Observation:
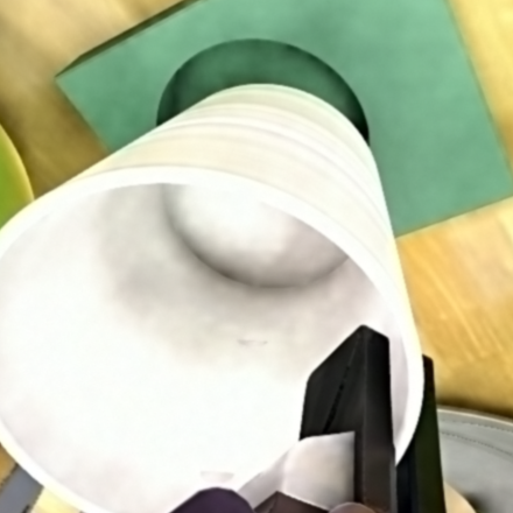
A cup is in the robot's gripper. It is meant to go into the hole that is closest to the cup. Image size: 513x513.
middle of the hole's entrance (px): (263, 144)
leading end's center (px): (269, 194)
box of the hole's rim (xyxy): [157, 39, 369, 230]
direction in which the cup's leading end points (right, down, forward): [0.03, -0.39, 0.92]
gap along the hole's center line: 0.0233 m
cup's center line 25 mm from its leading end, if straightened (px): (254, 248)
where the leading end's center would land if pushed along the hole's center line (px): (279, 155)
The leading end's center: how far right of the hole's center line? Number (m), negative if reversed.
0.0060
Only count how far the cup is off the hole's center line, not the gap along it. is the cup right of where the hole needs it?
yes
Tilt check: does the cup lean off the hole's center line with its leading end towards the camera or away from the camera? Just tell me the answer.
away
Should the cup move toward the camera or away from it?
toward
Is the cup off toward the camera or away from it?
away
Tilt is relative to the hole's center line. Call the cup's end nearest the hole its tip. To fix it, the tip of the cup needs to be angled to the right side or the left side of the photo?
It needs to be angled to the left side.
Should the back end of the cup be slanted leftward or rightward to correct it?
It should be slanted rightward.
